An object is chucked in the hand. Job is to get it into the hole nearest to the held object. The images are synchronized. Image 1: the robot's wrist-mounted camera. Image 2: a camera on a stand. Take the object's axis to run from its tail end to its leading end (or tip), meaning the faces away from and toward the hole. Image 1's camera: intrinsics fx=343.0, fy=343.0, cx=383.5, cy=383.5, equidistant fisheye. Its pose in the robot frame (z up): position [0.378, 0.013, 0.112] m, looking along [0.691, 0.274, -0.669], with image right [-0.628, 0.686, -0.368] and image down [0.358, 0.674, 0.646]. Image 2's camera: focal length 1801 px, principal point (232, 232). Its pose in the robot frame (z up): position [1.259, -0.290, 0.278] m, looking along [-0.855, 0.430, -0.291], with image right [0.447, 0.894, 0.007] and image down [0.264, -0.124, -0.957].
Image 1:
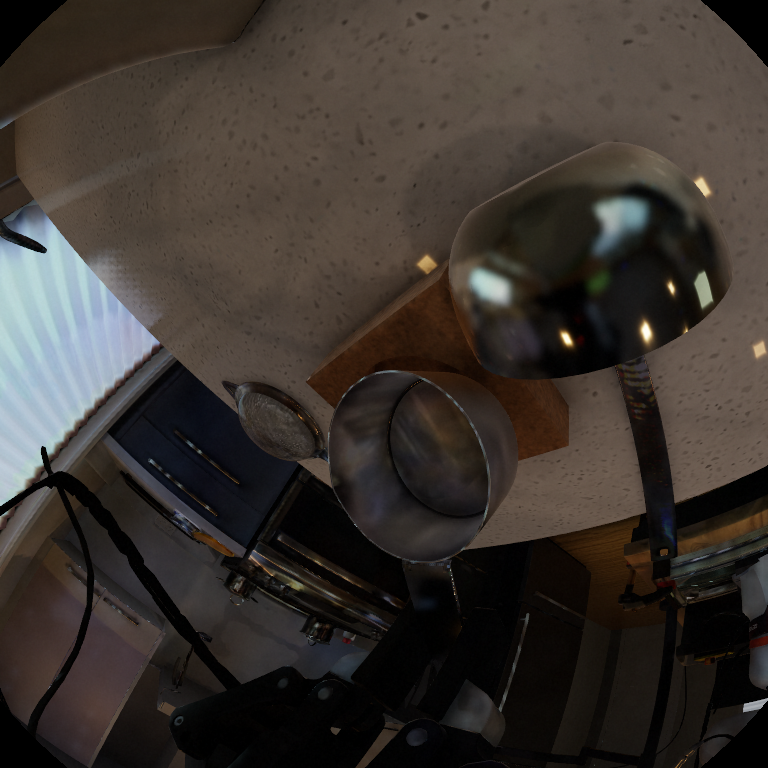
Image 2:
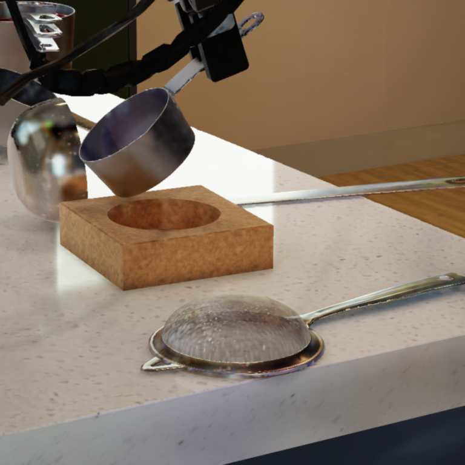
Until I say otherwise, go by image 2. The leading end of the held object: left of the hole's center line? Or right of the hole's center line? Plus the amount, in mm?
left, 5 mm
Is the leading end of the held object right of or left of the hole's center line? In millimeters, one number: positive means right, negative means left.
-5
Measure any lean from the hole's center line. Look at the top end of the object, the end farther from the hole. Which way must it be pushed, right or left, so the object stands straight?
Right
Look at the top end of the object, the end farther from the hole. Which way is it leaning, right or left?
Left
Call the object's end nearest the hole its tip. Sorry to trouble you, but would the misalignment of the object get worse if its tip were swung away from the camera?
Yes
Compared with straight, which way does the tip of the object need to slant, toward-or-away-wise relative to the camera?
Toward the camera
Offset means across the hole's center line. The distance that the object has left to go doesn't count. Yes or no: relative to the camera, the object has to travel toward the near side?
Yes
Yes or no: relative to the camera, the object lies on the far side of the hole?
Yes
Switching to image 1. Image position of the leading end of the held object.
(446, 448)
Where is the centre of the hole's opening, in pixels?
(424, 413)
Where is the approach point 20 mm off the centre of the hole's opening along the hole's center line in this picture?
(408, 452)
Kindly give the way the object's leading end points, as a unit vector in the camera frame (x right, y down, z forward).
[0.65, -0.09, 0.75]
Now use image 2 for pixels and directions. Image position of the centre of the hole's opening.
(164, 213)
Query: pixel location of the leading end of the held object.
(154, 164)
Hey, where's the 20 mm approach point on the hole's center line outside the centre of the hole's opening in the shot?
(164, 175)
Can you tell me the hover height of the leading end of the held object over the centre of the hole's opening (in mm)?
21 mm
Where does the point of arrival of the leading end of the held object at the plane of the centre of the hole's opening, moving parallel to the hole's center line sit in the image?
(155, 204)
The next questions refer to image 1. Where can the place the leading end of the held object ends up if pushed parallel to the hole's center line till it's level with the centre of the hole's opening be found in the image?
(461, 404)
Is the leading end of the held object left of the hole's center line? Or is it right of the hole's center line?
right
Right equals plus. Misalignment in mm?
12 mm
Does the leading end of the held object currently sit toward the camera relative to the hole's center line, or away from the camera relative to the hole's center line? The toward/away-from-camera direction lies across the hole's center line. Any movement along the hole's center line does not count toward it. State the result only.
toward
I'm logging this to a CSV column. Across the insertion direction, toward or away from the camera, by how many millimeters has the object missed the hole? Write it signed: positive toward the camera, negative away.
12
